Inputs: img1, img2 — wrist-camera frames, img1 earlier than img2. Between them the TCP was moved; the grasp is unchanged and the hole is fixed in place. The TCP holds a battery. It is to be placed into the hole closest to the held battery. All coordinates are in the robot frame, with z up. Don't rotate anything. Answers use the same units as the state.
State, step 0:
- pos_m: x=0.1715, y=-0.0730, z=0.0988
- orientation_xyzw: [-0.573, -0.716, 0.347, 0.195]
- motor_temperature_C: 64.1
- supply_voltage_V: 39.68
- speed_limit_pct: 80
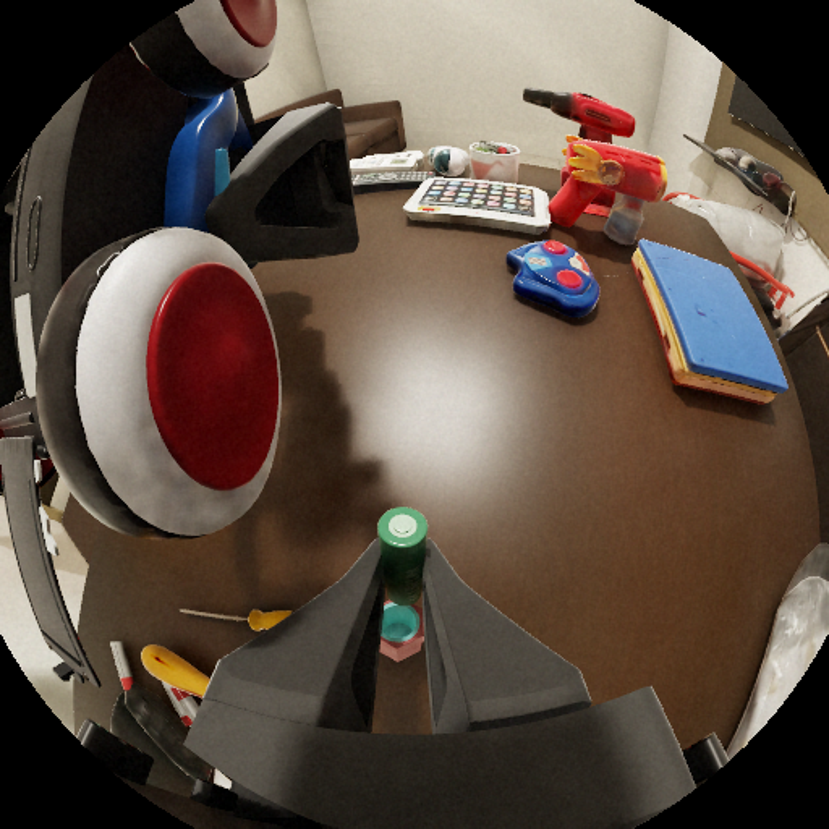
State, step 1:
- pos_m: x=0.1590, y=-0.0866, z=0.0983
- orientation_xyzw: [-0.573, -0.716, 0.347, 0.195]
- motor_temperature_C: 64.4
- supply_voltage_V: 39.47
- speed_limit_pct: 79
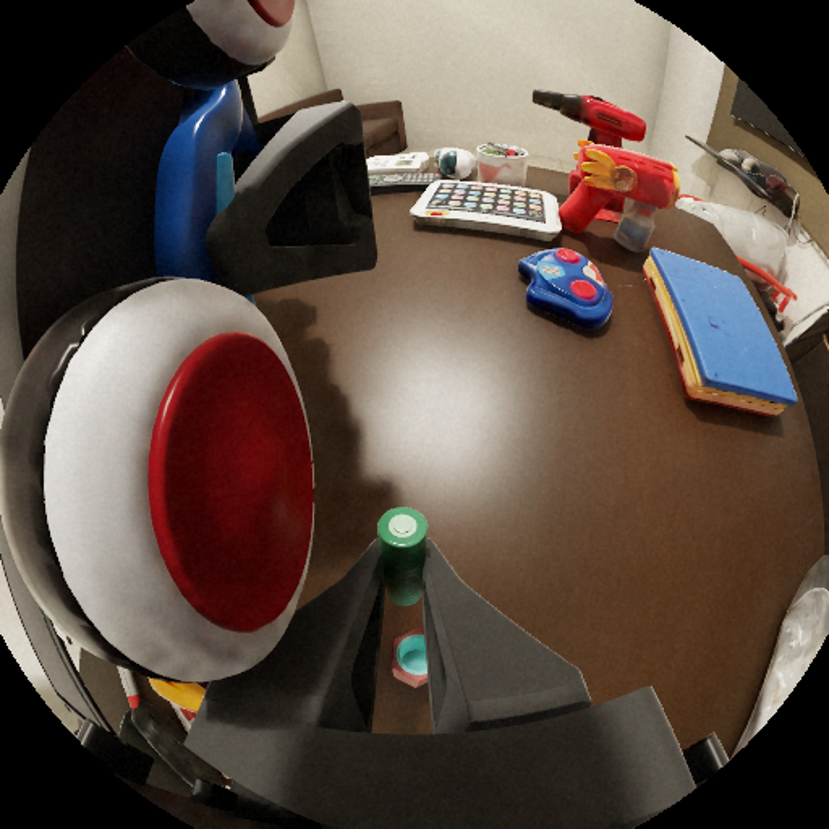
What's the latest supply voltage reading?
39.47 V
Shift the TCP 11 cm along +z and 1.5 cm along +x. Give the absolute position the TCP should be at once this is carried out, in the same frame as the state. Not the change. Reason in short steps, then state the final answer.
Now at x=0.1590, y=-0.0866, z=0.0983
Move by x=0.0150, y=0.0000, z=0.1100
x: 0.1590 + 0.0150 = 0.1740
y: -0.0866 + 0.0000 = -0.0866
z: 0.0983 + 0.1100 = 0.2083
Answer: x=0.1740, y=-0.0866, z=0.2083
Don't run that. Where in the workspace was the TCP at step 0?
x=0.1715, y=-0.0730, z=0.0988
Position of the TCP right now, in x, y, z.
x=0.1590, y=-0.0866, z=0.0983
